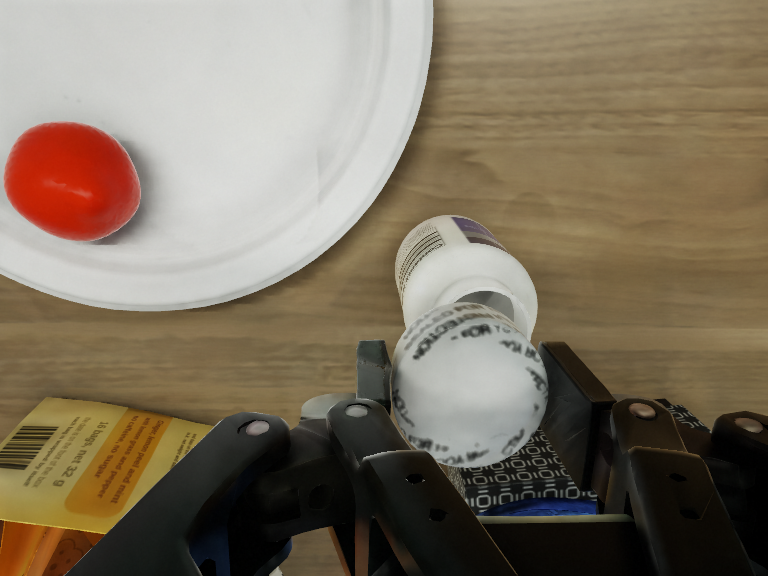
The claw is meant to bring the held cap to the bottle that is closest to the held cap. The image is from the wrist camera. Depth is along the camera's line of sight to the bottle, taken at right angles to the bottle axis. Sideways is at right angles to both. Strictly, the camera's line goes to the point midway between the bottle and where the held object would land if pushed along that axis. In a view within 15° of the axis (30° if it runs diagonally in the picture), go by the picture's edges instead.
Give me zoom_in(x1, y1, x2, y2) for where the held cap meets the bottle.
zoom_in(280, 180, 580, 480)
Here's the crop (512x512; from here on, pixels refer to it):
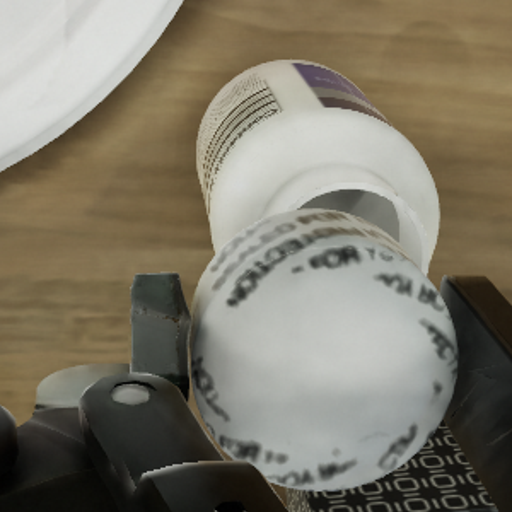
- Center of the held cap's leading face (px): (309, 323)
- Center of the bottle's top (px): (346, 262)
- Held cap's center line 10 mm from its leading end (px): (321, 349)
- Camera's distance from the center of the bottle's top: 20.2 cm
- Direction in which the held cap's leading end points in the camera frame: [-0.06, -0.27, 0.96]
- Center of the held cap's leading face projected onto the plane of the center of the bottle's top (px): (283, 256)

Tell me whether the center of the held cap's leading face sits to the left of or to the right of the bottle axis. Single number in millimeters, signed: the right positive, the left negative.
-9.9

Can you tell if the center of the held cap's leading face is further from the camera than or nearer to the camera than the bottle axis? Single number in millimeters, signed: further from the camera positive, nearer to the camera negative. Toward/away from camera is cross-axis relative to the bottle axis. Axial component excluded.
-6.2

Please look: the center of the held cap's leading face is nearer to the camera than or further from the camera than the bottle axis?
Nearer
